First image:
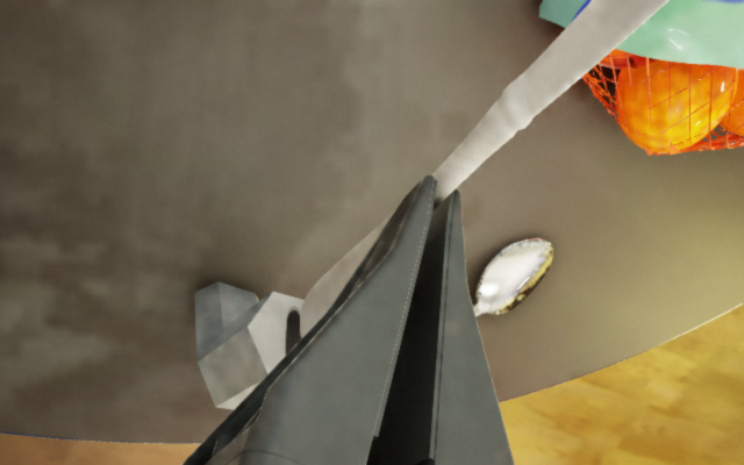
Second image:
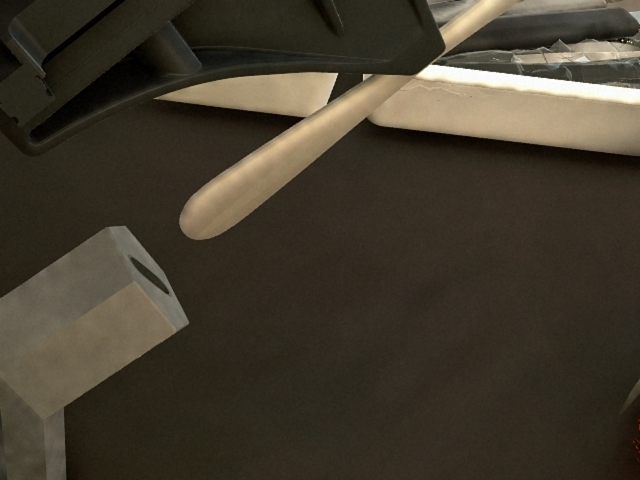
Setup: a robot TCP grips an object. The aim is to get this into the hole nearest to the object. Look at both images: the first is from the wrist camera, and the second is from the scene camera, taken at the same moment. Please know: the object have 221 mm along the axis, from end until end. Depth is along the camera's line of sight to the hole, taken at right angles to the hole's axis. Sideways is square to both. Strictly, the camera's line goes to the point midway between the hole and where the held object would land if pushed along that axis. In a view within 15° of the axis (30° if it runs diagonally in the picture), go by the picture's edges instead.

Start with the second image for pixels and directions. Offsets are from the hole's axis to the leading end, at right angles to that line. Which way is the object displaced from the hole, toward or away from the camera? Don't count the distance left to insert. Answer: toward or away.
away
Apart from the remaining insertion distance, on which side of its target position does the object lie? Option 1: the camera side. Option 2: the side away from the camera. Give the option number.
2
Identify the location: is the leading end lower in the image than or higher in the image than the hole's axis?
higher
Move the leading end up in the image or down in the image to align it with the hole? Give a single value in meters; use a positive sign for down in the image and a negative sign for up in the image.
0.0048
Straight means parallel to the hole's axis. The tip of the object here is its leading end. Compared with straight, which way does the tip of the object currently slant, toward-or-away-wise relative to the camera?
Toward the camera
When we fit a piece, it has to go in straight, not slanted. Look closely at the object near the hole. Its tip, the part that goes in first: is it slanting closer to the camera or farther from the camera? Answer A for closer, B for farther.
A
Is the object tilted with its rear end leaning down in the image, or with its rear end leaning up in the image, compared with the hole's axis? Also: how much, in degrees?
3° up
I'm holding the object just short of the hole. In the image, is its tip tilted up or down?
Down
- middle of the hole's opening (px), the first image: (293, 337)
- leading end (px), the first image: (302, 327)
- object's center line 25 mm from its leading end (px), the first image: (335, 293)
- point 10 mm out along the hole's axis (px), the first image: (307, 328)
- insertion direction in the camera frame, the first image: [-0.59, 0.43, 0.68]
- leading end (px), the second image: (183, 232)
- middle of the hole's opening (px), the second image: (150, 276)
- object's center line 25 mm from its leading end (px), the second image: (257, 177)
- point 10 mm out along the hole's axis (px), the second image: (180, 255)
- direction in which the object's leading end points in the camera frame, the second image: [-0.80, 0.59, -0.07]
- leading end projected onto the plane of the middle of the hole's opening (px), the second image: (140, 261)
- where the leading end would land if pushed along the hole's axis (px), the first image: (282, 340)
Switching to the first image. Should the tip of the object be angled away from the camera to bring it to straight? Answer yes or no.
no
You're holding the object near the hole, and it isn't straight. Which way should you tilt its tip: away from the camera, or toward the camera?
toward
